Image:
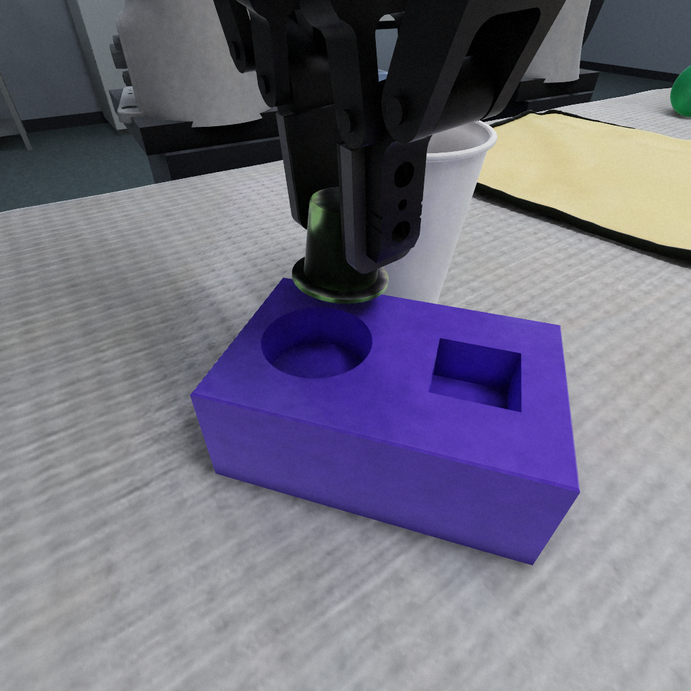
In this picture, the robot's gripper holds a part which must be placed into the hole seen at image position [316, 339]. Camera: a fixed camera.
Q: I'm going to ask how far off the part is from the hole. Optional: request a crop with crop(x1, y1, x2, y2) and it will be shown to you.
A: crop(180, 180, 450, 450)
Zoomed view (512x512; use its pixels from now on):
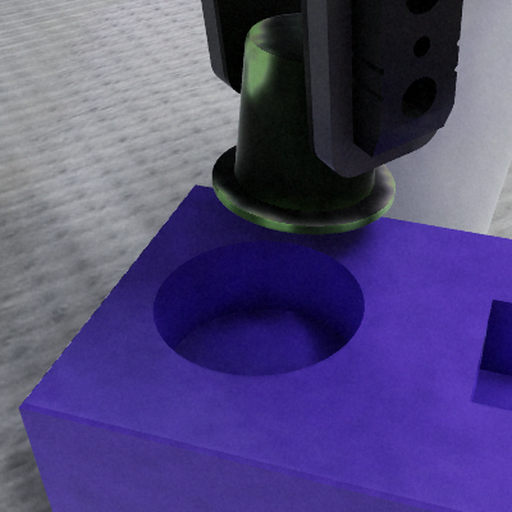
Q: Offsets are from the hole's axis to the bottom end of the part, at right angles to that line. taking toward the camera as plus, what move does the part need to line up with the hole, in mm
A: +21.8 mm
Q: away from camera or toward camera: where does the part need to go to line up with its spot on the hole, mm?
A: toward camera, 21.8 mm
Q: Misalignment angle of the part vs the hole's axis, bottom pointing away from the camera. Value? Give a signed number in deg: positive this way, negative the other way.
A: -1
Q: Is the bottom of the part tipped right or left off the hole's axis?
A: left
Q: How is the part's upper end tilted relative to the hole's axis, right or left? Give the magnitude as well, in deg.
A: right, 5°
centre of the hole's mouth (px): (259, 301)
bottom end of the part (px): (303, 185)
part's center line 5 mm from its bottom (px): (305, 161)
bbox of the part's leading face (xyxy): [211, 142, 393, 235]
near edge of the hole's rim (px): (258, 376)
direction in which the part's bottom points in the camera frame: [-0.09, 0.78, 0.62]
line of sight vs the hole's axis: 51°
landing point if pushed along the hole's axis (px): (303, 230)
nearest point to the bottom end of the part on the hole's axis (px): (257, 254)
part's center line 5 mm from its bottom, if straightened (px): (303, 161)
